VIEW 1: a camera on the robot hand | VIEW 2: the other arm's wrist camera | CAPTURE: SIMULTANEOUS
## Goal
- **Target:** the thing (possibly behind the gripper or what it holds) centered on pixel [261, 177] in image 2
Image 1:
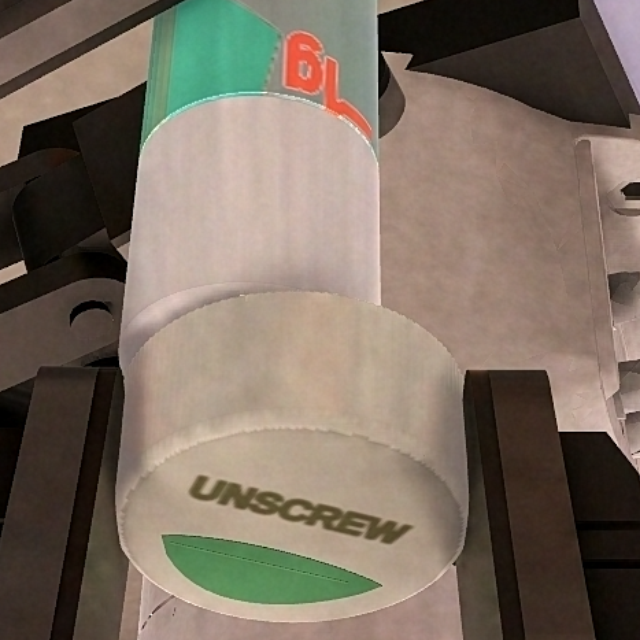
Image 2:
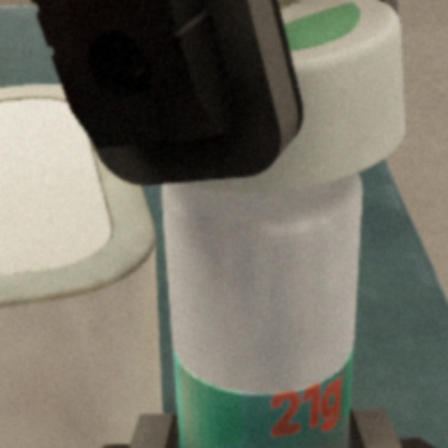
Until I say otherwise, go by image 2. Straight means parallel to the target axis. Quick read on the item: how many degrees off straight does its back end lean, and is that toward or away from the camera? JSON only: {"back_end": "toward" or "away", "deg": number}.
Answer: {"back_end": "away", "deg": 2.8}
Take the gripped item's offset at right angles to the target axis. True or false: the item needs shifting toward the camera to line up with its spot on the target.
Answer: True
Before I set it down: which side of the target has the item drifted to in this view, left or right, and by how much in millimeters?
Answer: Right, 1.6 millimeters
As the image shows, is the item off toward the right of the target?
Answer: Yes
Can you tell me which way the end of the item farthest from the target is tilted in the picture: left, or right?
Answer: Left
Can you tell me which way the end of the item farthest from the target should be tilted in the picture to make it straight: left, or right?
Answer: Right
